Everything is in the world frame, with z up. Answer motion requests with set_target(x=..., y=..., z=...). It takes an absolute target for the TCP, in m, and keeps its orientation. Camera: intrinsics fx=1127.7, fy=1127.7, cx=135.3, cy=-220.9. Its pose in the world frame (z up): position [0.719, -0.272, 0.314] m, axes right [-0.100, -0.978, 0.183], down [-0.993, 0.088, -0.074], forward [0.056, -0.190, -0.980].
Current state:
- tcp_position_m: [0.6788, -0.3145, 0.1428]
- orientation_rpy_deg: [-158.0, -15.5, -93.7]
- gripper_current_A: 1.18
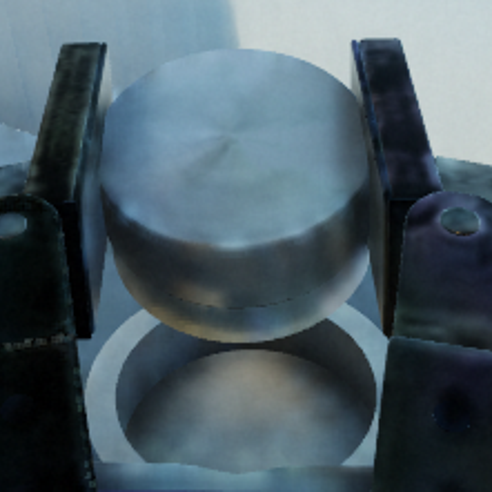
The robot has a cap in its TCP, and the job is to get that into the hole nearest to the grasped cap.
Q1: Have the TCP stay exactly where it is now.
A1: set_target(x=0.6788, y=-0.3145, z=0.1428)
